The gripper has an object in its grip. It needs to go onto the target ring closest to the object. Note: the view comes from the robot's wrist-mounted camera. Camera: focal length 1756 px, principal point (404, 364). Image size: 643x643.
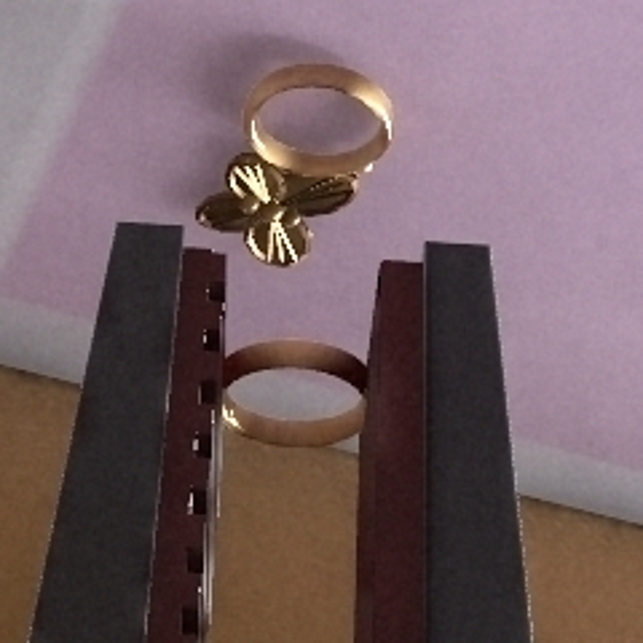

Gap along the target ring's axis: 0.0243 m
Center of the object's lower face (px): (290, 382)
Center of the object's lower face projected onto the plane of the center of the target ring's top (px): (311, 135)
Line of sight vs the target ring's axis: 49.6°
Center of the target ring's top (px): (321, 134)
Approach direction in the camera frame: [0.04, -0.84, 0.55]
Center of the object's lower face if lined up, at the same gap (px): (301, 381)
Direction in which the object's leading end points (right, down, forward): [0.01, -0.84, 0.54]
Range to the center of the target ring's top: 14.7 cm

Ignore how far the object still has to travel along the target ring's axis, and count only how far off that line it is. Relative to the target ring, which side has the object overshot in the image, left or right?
Left
